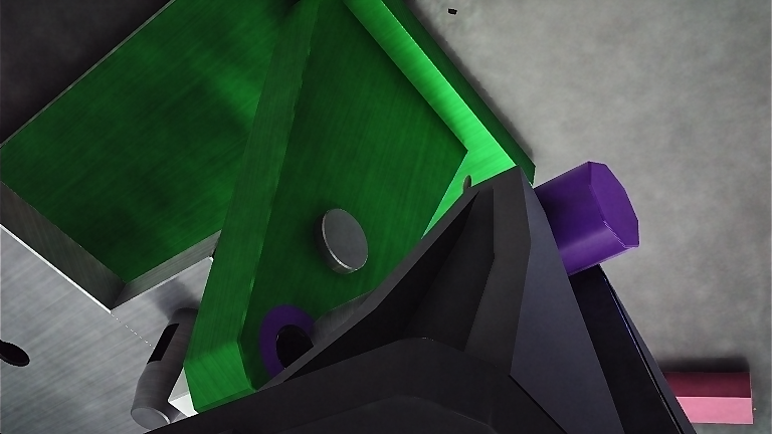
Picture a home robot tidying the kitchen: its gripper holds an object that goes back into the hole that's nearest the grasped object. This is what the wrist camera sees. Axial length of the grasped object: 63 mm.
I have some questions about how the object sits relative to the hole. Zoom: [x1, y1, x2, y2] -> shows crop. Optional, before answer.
[250, 290, 370, 410]
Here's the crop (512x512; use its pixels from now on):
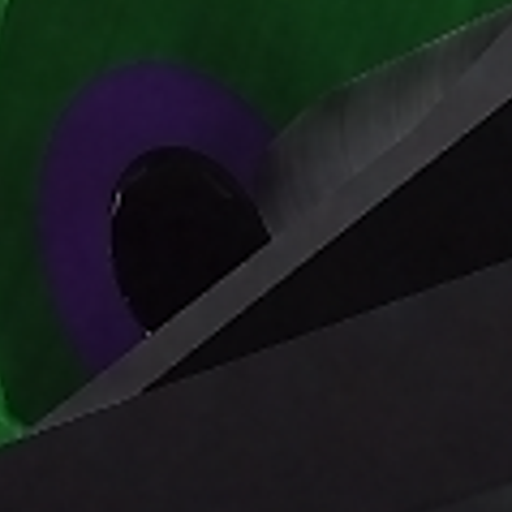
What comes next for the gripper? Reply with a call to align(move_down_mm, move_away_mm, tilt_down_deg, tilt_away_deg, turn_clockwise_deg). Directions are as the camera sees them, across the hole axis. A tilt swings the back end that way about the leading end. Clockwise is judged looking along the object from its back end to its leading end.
align(0.3, -4.7, 0, 0, 0)
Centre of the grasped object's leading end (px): [297, 205]
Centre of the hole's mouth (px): [193, 259]
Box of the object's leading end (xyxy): [243, 134, 350, 277]
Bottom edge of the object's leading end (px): [327, 274]
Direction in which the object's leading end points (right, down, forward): [-0.75, 0.40, 0.54]
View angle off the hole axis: 48°
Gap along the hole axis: 2.6 mm
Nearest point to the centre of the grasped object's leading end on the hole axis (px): [235, 240]
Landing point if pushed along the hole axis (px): [256, 223]
